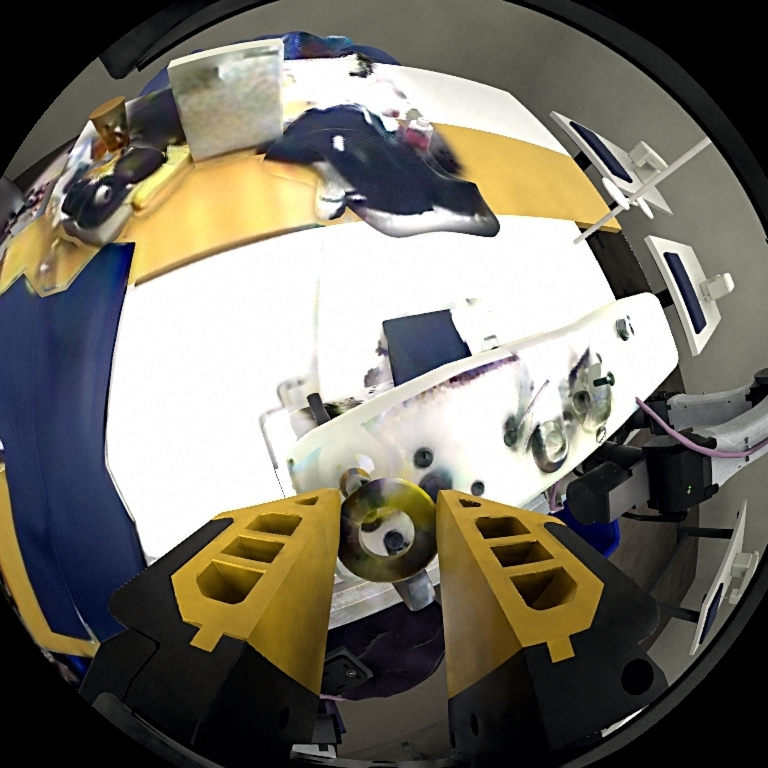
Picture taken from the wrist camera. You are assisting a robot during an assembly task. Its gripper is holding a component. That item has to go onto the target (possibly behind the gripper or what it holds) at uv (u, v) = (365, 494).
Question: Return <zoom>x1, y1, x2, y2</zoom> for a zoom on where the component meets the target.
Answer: <zoom>320, 440, 480, 600</zoom>
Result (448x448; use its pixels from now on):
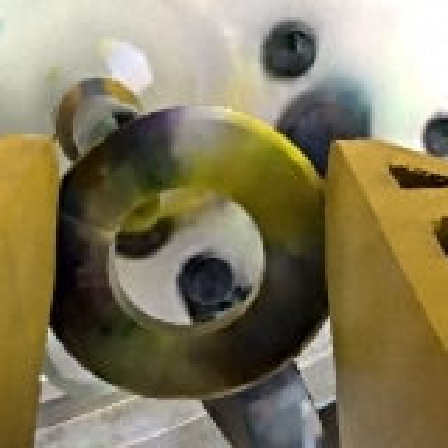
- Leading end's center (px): [185, 252]
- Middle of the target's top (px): [128, 152]
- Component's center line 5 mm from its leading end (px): [184, 262]
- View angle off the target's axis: 14 deg
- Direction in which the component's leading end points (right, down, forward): [0.03, 0.26, 0.97]
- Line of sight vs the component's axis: 13 deg
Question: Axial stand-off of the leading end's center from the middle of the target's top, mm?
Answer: Hard to tell from nearly end-on: about 8 to 21 mm. A look from the side would settle it.
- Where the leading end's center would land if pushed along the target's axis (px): [155, 221]
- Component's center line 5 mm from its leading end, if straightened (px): [196, 264]
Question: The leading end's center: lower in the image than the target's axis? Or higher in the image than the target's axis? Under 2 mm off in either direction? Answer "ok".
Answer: Lower
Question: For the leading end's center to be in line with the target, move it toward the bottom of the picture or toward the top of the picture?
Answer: Up
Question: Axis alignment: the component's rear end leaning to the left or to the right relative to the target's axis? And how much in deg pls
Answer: 16 deg left
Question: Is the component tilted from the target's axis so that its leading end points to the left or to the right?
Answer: Right
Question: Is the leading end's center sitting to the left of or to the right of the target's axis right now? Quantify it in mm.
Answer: 3.7 mm right
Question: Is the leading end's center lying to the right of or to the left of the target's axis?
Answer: Right
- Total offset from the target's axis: 10.8 mm
